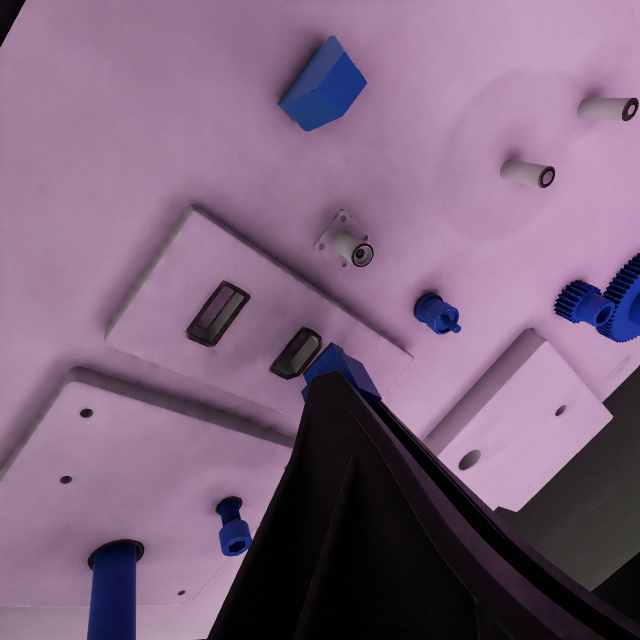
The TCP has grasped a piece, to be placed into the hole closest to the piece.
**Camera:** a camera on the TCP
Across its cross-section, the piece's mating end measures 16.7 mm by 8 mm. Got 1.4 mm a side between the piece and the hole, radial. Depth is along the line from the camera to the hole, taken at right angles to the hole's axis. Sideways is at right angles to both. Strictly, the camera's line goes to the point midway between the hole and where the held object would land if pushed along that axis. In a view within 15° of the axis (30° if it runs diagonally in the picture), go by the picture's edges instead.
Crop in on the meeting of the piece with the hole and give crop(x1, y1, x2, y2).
crop(250, 270, 390, 410)
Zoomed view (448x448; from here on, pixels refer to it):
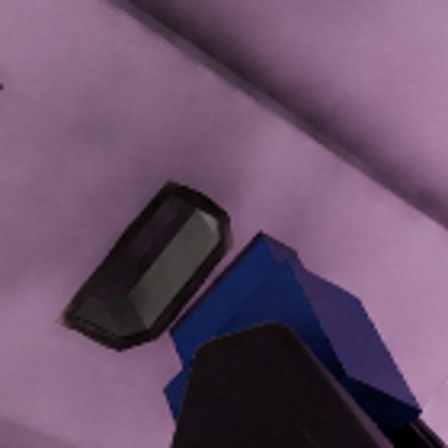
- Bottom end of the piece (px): (237, 293)
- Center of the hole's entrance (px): (154, 272)
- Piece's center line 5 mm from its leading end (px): (250, 321)
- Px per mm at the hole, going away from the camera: 6.3
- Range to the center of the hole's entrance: 14.9 cm
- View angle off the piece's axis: 46°
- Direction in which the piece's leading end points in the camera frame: [-0.29, -0.57, 0.77]
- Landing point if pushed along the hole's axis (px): (207, 250)

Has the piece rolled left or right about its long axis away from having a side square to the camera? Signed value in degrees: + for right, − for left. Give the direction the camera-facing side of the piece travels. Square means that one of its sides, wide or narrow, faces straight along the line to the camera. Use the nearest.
-29

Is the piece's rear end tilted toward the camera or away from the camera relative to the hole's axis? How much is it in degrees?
Away, 3°

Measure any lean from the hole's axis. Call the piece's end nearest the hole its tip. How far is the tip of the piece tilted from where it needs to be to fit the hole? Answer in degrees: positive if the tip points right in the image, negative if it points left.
+7°

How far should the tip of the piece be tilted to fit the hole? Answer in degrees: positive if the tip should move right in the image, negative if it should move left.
-7°
